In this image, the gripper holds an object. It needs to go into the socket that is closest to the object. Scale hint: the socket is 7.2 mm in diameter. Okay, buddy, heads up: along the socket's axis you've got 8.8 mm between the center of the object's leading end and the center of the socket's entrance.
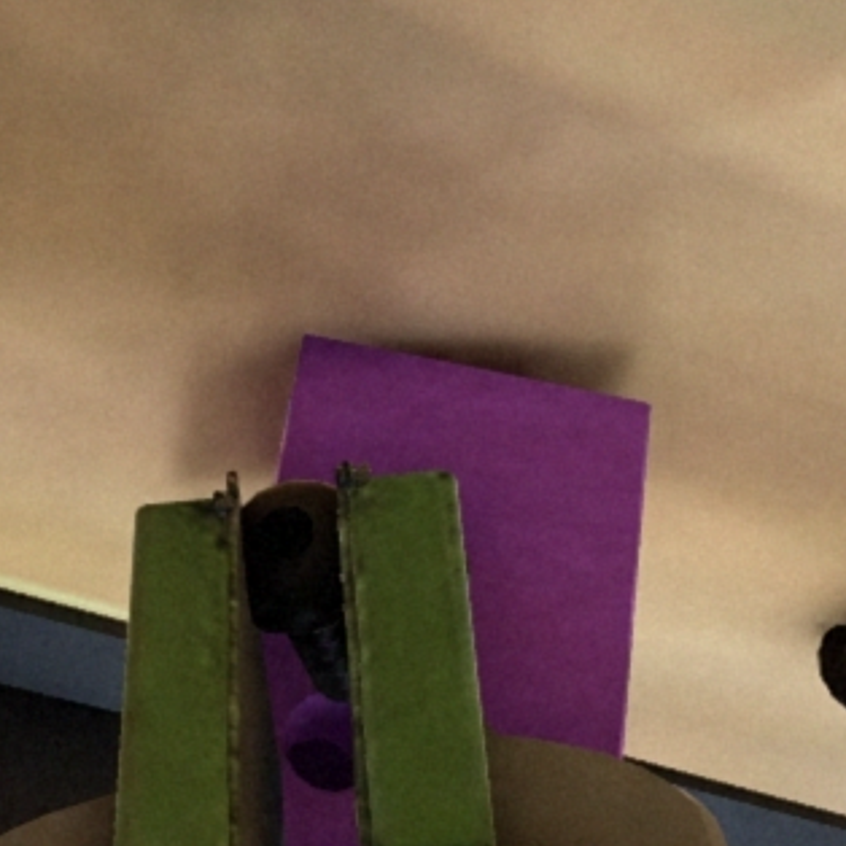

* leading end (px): x=352, y=669
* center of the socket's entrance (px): x=331, y=741
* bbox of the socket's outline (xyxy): [283, 691, 380, 791]
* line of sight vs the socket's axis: 18 deg
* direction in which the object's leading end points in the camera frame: [0.26, 0.69, 0.67]
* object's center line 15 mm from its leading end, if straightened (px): x=376, y=594
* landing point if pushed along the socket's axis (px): x=339, y=708
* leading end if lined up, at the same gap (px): x=344, y=703
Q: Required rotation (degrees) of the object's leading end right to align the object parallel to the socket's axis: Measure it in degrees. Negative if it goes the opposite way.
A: -21
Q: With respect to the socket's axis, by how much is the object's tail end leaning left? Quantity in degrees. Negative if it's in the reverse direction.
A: 21
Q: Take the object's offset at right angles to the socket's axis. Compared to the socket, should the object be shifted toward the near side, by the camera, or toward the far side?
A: Toward the near side, 2.5 mm.
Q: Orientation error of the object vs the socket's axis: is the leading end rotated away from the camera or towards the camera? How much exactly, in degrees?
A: towards, 1 deg
